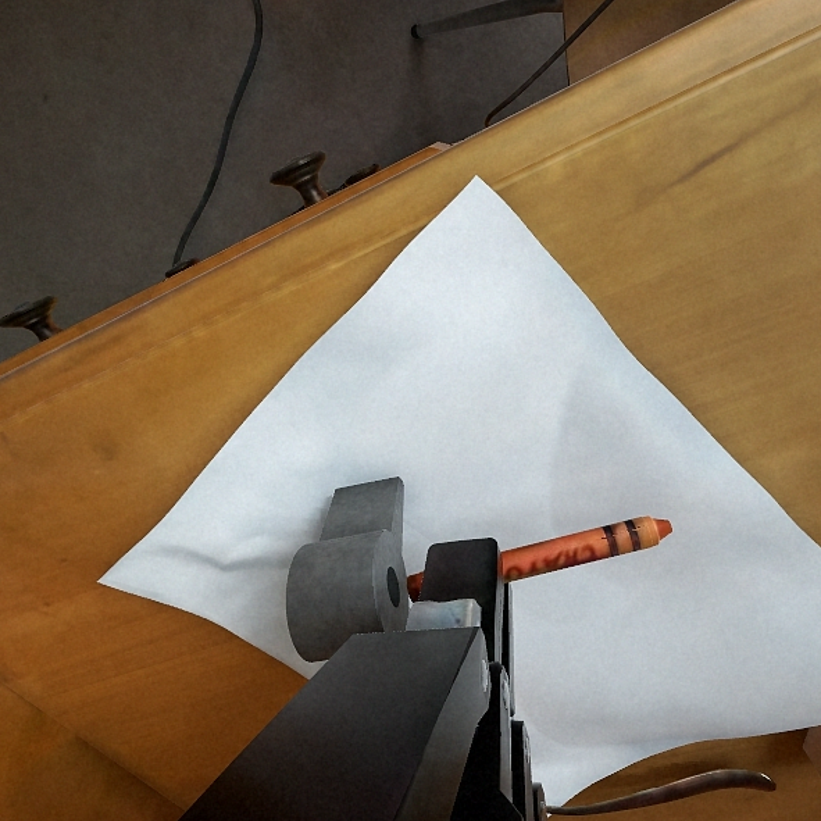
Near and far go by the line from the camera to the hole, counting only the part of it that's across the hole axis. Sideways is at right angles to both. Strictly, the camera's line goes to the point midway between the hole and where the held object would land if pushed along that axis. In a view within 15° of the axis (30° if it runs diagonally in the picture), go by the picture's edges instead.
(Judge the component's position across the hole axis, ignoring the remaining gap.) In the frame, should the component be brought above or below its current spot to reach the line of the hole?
Above
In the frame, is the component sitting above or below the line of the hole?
Below
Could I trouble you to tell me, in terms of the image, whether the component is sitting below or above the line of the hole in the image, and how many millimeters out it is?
Below, 1.7 mm
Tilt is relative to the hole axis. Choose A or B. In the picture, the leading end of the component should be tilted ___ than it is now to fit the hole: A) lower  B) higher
B
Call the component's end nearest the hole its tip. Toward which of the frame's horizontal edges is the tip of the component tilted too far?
Toward the bottom edge
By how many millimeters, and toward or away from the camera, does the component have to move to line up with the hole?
3.7 mm toward the camera.
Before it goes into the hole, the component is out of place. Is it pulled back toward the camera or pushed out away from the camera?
Pushed out
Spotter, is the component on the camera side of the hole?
No
